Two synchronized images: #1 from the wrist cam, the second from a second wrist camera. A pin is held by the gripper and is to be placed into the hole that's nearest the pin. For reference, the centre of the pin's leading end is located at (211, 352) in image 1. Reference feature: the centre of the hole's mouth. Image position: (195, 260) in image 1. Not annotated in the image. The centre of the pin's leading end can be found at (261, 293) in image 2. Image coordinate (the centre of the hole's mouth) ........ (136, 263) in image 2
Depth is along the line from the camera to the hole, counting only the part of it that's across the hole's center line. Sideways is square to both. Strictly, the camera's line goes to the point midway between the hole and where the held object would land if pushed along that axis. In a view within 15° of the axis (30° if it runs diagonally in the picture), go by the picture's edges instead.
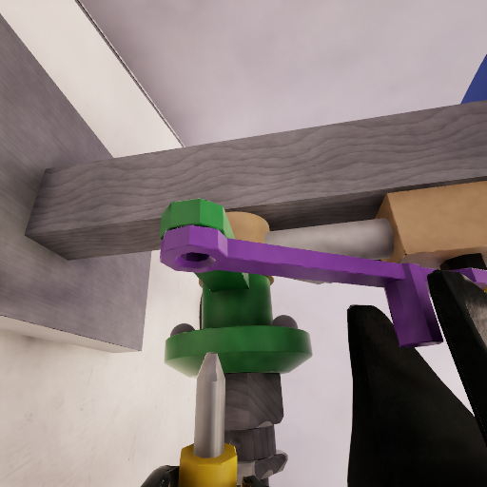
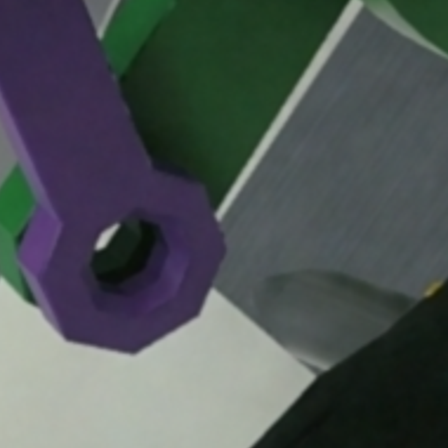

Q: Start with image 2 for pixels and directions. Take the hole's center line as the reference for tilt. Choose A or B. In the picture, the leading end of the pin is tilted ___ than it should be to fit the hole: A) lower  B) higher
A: A
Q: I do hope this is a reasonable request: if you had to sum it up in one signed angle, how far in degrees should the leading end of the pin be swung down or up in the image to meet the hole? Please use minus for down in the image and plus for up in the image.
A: +11.5°
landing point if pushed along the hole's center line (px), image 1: (212, 266)
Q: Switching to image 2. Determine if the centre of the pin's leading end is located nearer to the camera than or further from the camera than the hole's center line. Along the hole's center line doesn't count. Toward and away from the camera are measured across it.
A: nearer
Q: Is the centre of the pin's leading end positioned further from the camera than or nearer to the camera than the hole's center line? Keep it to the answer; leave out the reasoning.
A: nearer
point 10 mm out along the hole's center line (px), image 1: (193, 296)
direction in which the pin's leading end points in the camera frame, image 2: [-0.67, -0.20, 0.72]
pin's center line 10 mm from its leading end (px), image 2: (341, 323)
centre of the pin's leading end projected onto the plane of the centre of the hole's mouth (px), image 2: (140, 198)
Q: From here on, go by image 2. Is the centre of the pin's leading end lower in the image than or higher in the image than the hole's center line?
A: higher
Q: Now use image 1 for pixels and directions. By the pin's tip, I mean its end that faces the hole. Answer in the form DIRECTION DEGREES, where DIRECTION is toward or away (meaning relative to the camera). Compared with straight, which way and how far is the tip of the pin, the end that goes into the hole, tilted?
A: toward 11.8
